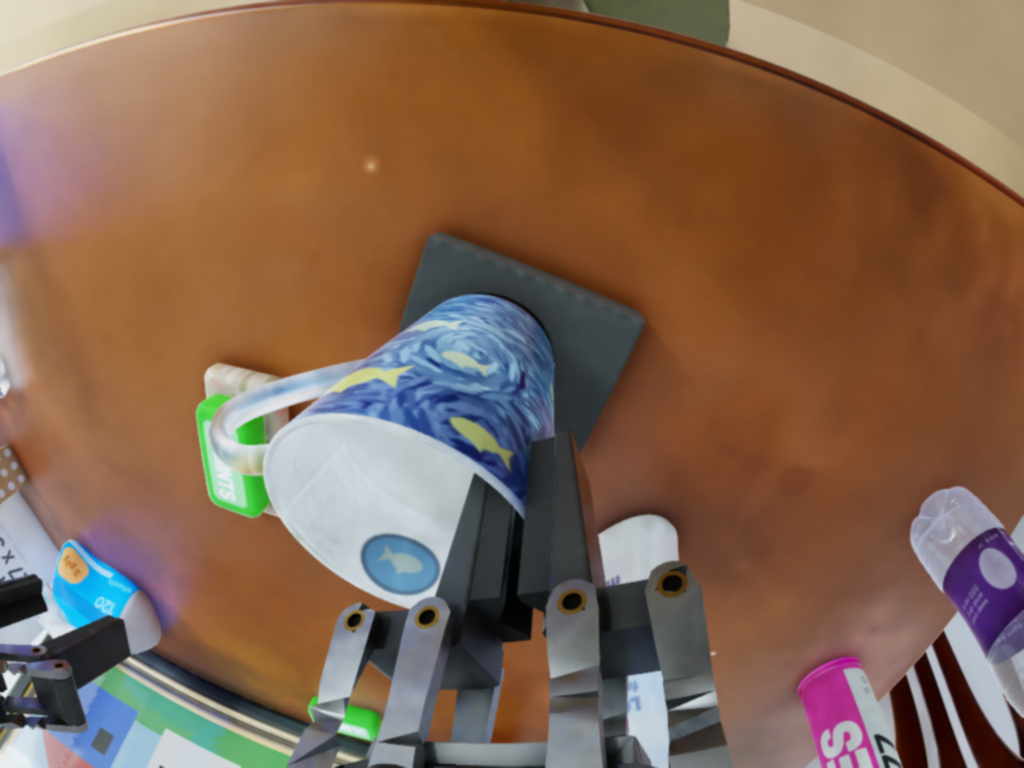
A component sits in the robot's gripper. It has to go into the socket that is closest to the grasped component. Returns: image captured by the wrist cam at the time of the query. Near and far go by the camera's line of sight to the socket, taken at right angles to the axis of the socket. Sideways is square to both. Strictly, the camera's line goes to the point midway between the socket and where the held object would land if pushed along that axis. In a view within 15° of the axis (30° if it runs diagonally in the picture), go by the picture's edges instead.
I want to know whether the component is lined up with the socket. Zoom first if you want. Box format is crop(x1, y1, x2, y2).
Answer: crop(260, 140, 690, 570)
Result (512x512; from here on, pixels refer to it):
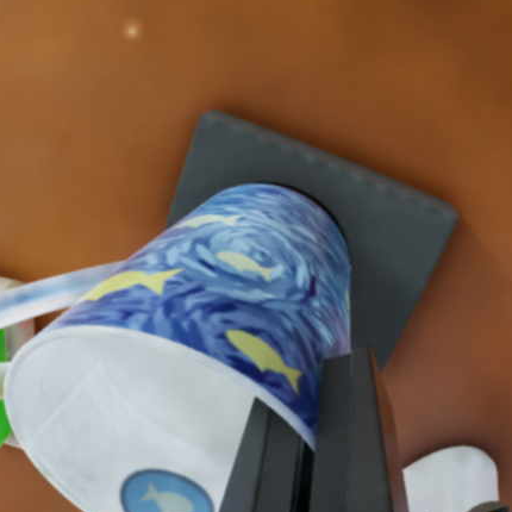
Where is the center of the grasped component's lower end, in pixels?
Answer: [269, 255]
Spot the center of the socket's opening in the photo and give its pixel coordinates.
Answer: [268, 262]
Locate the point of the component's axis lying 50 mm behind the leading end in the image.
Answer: [228, 335]
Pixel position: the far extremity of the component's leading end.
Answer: [242, 310]
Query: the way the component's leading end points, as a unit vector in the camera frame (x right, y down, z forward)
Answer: [0.23, -0.57, 0.79]
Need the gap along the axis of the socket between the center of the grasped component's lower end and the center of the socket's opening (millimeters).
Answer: 18.7 mm
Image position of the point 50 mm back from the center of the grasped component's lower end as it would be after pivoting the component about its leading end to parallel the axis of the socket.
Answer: [243, 307]
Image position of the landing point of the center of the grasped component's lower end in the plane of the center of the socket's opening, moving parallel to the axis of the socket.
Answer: [276, 241]
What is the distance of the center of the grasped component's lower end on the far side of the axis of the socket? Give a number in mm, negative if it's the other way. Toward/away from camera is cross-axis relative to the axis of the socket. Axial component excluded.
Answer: -10.3
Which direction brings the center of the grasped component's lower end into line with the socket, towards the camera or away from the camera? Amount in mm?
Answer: Away, 10.3 mm
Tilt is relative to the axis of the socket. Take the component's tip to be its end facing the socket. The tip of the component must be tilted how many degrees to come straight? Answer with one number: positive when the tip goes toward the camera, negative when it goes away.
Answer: -14°
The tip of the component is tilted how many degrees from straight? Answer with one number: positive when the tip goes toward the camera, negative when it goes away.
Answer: +14°
